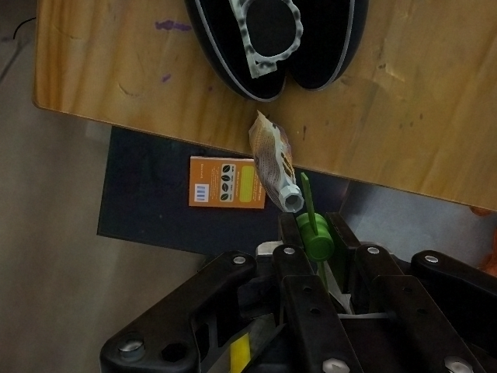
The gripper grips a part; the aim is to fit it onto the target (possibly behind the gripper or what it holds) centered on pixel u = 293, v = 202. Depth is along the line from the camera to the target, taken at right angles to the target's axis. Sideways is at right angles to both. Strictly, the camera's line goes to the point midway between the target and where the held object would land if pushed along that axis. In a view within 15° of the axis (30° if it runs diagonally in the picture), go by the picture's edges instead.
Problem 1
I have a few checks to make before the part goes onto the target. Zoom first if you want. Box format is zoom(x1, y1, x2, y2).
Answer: zoom(270, 170, 370, 270)
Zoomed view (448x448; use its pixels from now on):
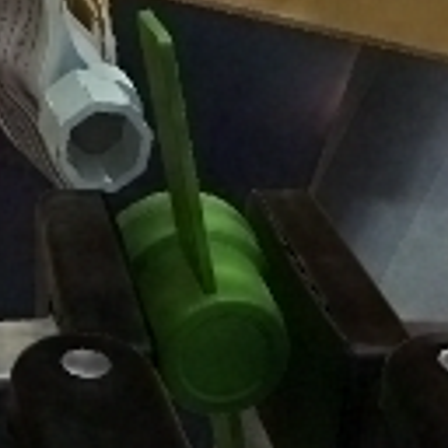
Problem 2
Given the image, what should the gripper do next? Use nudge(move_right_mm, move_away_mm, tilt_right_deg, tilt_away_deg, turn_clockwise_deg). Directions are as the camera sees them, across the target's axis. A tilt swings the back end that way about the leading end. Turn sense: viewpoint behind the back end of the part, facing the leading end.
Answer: nudge(-0.1, -3.0, 0, -1, 0)
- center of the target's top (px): [103, 147]
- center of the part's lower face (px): [172, 266]
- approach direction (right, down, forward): [-0.09, -0.32, 0.94]
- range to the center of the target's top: 19.5 cm
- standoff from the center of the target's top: 28.3 mm
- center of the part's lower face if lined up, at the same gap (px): [159, 245]
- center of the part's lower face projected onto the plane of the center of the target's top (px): [115, 166]
